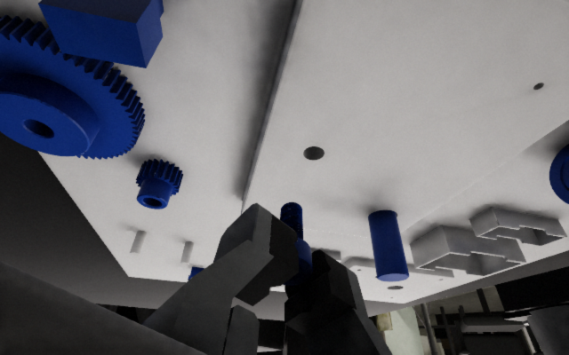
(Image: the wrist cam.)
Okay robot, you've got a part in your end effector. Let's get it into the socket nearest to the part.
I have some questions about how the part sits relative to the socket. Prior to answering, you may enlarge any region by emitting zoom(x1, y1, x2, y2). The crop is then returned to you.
zoom(220, 120, 360, 260)
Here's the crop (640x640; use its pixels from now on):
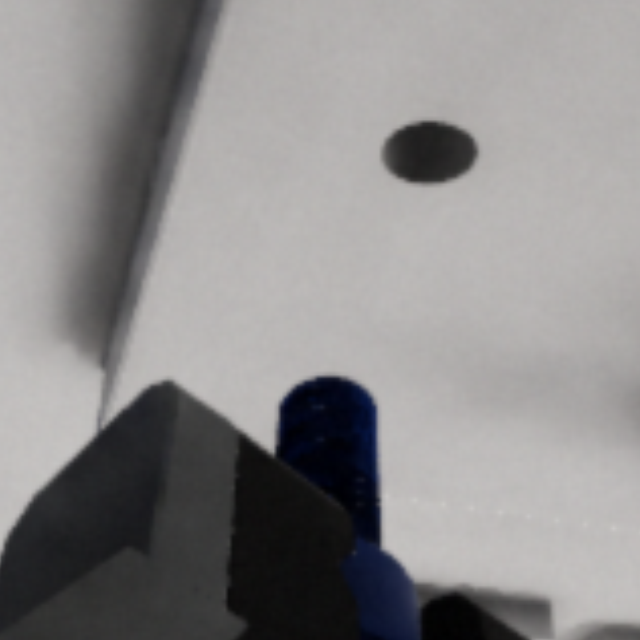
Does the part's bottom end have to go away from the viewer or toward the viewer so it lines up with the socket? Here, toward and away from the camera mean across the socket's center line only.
Away
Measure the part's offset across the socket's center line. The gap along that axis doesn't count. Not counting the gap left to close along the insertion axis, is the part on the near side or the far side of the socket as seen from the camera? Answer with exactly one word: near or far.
near
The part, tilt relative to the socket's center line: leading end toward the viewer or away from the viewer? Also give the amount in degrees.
Away, 23 deg
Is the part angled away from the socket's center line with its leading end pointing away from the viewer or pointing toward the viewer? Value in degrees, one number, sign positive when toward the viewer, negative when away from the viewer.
-23
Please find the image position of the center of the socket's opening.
[428, 154]
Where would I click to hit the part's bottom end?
[327, 413]
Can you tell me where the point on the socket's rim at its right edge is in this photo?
[476, 154]
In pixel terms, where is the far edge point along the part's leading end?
[329, 452]
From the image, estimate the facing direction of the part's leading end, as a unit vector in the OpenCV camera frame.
[0.03, -0.52, 0.85]
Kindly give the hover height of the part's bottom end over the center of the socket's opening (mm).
29.0 mm
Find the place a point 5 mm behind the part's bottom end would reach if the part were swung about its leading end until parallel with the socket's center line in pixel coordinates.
[326, 469]
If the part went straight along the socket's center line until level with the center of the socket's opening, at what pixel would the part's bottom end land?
[333, 141]
